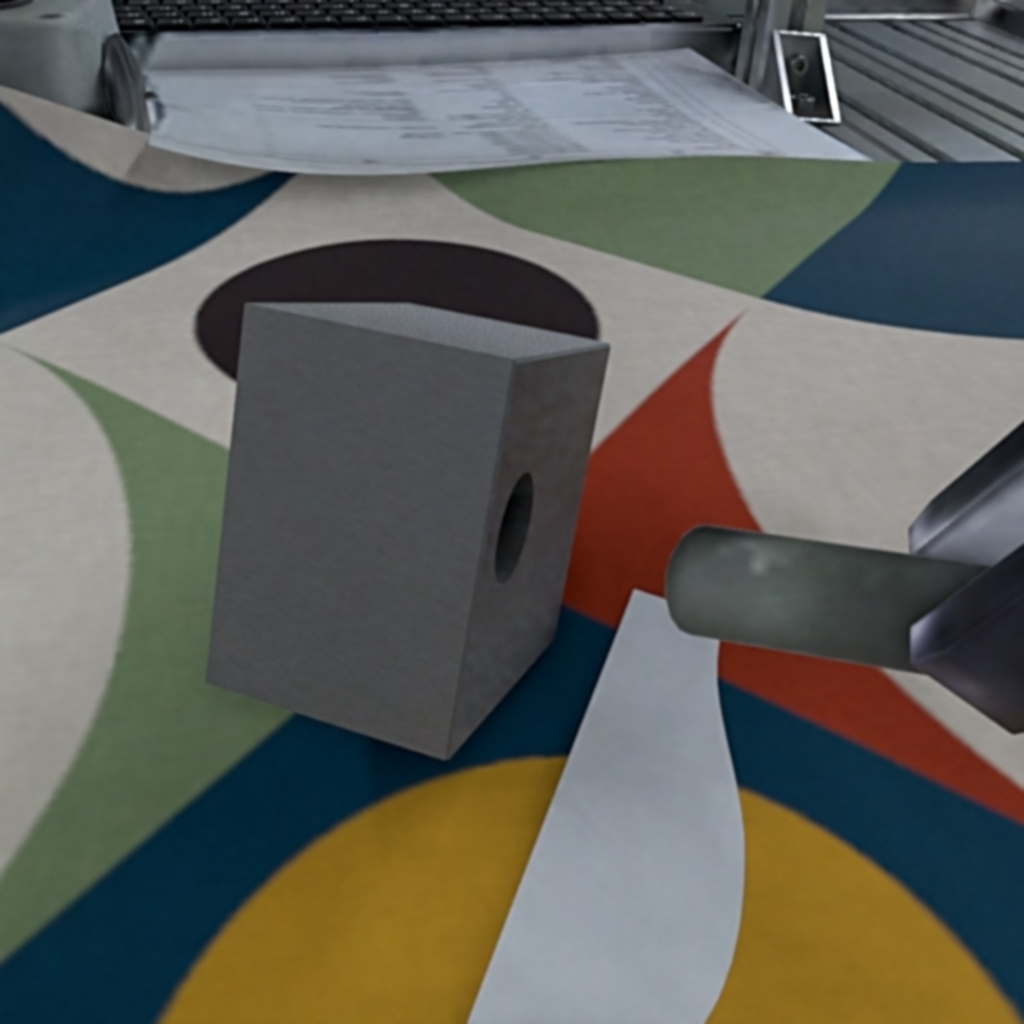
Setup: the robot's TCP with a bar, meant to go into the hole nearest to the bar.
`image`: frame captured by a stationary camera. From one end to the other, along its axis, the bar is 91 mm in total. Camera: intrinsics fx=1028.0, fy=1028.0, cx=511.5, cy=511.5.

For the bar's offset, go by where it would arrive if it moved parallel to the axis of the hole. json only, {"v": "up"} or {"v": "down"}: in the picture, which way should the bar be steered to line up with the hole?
{"v": "up"}
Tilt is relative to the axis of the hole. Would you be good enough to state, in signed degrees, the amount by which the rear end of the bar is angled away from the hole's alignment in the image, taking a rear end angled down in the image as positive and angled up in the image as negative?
-5°
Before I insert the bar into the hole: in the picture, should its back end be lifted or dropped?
Dropped
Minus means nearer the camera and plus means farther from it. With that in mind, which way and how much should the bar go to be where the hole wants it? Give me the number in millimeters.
-2.6 mm
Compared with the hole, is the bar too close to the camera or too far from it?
Too far
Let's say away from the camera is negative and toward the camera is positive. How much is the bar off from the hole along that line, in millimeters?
-2.6 mm
